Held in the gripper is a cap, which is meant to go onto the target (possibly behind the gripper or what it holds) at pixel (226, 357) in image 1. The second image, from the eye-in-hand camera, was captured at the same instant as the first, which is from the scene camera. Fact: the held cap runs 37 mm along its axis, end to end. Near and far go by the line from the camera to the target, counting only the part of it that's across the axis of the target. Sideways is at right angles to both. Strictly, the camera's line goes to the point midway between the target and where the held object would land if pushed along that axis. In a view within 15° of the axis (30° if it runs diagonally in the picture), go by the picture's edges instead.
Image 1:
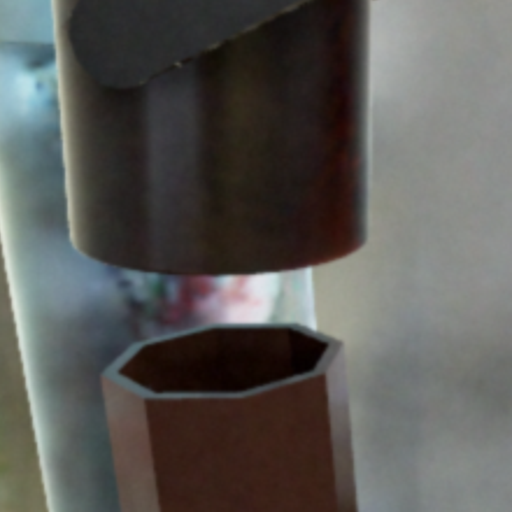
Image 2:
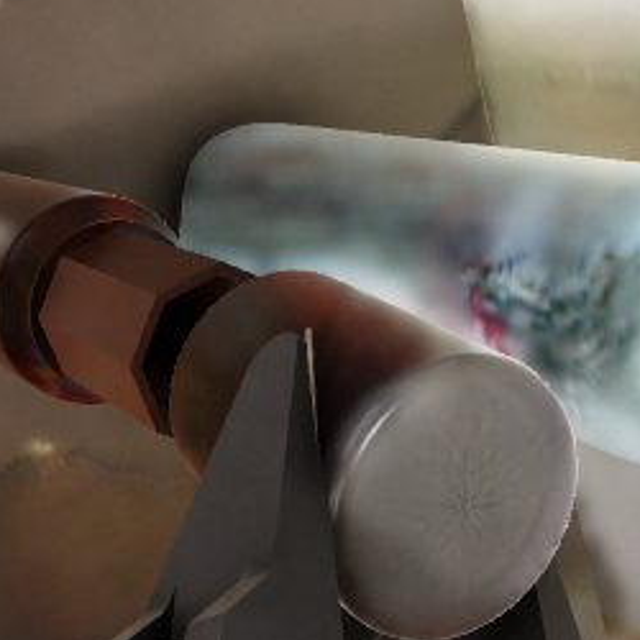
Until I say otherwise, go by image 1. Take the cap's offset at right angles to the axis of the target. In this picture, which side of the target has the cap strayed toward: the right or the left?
It has strayed toward the right.
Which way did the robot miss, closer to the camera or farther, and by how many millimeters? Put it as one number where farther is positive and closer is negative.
+2.1 mm
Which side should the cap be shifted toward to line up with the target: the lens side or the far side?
the lens side
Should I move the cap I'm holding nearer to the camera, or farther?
I should move it nearer.
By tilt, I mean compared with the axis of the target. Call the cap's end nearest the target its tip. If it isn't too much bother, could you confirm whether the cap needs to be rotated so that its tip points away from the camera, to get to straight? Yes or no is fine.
No
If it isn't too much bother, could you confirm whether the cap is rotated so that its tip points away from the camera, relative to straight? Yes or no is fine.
Yes
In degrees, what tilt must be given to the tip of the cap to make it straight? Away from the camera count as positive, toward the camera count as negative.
-2°
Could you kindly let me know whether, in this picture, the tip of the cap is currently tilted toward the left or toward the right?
The tip is tilted toward the left.
